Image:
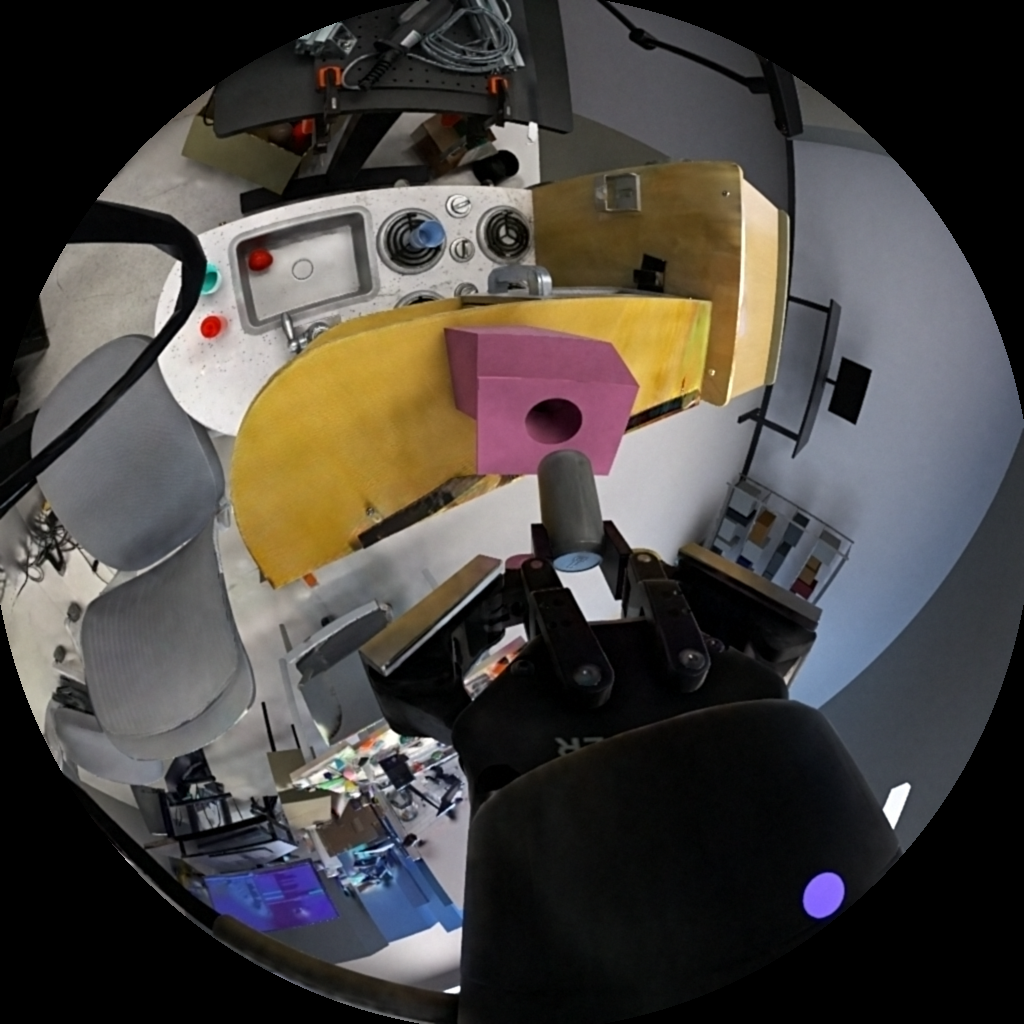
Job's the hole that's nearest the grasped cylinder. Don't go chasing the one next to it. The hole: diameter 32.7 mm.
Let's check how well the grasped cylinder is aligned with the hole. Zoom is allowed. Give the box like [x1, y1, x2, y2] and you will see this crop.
[460, 350, 690, 580]
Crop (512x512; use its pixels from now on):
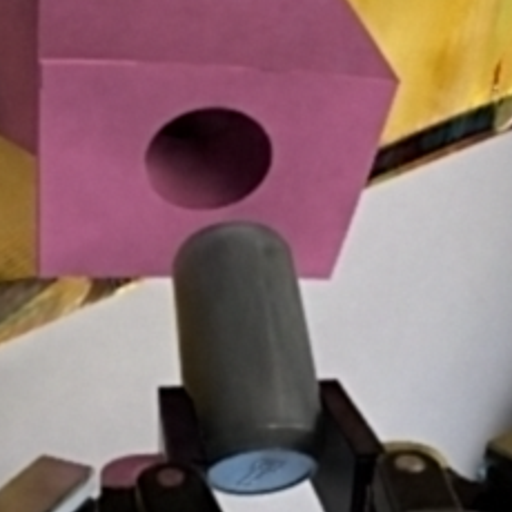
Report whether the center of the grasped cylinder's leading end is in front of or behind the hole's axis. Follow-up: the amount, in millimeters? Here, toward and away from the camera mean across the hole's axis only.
8.0 mm behind
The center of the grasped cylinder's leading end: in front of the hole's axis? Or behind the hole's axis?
Behind
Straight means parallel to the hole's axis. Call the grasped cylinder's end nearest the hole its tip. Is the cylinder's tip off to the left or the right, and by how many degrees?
The right, 4°
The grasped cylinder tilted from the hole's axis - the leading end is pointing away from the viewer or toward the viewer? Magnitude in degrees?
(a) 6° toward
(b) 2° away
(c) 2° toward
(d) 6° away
a
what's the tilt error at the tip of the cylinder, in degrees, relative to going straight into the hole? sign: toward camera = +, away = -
+6°
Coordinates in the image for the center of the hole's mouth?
(208, 161)
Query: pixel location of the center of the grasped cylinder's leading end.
(231, 258)
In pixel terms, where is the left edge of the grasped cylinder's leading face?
(173, 268)
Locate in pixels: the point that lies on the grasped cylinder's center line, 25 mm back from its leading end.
(244, 348)
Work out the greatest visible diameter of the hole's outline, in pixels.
130
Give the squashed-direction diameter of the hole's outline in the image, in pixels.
101
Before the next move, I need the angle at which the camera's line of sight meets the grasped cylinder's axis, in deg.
52
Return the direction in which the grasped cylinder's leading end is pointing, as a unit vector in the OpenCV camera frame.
[-0.03, -0.85, 0.52]
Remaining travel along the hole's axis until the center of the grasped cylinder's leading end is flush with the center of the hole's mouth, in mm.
27.2 mm
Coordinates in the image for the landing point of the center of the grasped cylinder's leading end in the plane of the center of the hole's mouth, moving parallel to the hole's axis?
(213, 185)
